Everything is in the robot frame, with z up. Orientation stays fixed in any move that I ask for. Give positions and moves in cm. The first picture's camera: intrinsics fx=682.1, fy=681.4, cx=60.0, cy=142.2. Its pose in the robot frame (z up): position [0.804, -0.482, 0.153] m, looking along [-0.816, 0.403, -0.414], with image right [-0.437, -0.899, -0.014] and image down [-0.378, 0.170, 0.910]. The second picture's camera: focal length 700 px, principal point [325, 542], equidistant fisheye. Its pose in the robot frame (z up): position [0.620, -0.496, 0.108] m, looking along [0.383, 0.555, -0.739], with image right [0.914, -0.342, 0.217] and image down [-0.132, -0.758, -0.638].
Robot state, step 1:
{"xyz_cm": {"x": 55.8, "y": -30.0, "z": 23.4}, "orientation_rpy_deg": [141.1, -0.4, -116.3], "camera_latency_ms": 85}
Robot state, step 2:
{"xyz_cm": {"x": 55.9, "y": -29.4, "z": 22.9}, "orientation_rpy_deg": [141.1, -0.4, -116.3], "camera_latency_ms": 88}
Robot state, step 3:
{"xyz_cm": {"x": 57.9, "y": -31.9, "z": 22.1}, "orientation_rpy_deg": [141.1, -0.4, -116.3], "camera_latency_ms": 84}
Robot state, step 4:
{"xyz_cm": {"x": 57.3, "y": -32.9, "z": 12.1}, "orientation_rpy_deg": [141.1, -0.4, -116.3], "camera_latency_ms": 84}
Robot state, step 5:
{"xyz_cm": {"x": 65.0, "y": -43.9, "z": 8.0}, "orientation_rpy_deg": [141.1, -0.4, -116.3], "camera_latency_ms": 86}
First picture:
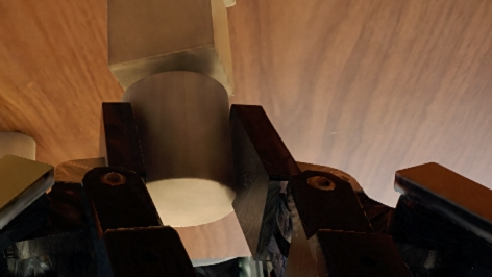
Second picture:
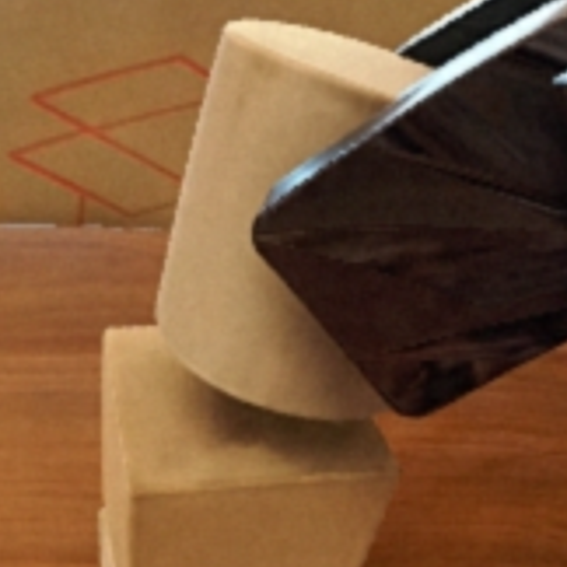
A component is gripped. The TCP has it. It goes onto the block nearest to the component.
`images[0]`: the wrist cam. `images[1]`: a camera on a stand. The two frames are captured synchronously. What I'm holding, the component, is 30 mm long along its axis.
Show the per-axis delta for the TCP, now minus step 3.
{"x": 7.1, "y": -12.0, "z": -14.1}
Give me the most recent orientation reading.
[141.1, -0.4, -116.3]
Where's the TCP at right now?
{"x": 65.0, "y": -43.9, "z": 8.0}
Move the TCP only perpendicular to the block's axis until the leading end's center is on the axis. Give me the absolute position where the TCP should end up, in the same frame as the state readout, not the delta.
{"x": 64.6, "y": -43.8, "z": 8.0}
